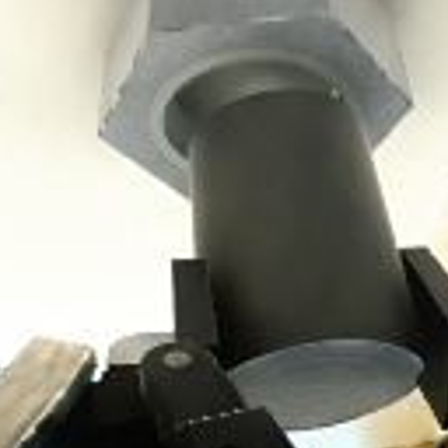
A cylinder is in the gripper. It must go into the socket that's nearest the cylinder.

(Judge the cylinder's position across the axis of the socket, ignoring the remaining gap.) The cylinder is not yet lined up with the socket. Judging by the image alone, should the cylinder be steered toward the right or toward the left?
Toward the left

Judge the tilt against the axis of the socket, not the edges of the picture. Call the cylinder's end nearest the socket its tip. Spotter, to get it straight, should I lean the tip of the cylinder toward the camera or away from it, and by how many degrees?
Toward the camera, 2°

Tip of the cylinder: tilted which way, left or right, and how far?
4° to the left

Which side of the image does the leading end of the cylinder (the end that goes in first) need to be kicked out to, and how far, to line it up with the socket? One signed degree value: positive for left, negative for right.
-4°
